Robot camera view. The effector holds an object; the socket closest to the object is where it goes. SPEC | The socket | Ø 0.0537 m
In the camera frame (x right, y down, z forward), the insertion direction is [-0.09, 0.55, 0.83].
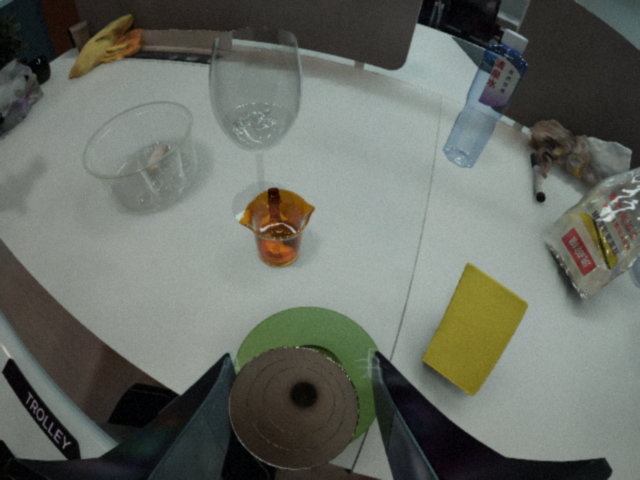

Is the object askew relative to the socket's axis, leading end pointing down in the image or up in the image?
up
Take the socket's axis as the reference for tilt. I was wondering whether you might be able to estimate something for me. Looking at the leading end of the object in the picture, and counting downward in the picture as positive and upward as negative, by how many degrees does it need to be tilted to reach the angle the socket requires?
+10.3°
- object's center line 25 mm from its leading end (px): [309, 385]
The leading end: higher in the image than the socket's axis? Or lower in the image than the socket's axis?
lower
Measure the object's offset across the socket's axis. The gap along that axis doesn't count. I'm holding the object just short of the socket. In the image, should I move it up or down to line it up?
up
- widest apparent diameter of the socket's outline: 71 px
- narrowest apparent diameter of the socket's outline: 67 px
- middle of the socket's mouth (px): [310, 378]
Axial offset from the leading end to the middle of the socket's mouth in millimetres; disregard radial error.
Can't tell exactly from nearly end-on: probably 0 to 20 mm. A side view would help.
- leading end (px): [311, 382]
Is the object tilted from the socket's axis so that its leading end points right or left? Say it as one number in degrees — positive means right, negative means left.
6.8
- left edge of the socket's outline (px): [274, 376]
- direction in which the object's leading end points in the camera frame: [0.02, 0.39, 0.92]
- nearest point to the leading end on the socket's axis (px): [310, 377]
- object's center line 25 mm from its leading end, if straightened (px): [314, 379]
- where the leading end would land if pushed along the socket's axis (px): [311, 383]
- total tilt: 12.4 degrees
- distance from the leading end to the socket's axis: 4 mm
